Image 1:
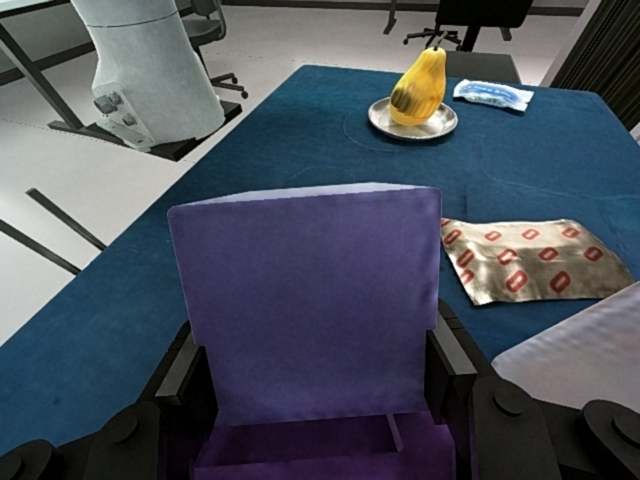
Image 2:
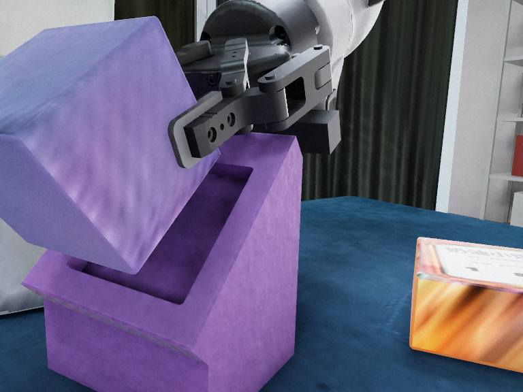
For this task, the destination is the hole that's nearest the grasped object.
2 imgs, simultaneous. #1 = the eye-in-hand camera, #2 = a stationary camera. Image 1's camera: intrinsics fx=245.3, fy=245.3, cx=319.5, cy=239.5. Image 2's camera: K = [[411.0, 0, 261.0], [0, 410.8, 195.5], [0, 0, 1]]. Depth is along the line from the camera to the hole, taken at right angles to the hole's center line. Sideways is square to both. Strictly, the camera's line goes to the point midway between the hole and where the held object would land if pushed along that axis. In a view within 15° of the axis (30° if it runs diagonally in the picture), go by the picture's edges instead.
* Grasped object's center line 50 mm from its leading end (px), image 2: (66, 113)
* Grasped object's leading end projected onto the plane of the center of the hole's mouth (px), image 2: (141, 214)
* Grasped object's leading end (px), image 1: (320, 346)
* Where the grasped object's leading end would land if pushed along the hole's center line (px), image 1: (323, 372)
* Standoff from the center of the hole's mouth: 1.31 cm
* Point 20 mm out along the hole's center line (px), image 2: (139, 191)
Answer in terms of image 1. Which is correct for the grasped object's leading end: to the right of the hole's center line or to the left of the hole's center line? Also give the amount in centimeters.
Right, 1.16 cm
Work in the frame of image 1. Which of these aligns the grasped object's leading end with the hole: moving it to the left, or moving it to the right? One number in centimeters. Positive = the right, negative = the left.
-1.16
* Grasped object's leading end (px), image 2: (127, 198)
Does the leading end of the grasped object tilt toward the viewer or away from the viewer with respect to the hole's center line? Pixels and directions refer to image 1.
Away
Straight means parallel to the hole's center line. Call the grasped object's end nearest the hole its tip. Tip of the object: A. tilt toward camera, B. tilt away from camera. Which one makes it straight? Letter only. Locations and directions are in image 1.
A
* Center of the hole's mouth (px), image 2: (160, 216)
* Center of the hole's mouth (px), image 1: (298, 375)
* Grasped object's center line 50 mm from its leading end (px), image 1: (311, 240)
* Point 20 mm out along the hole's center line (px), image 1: (293, 335)
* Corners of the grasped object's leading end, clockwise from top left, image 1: (261, 309), (377, 301), (432, 415), (211, 430)
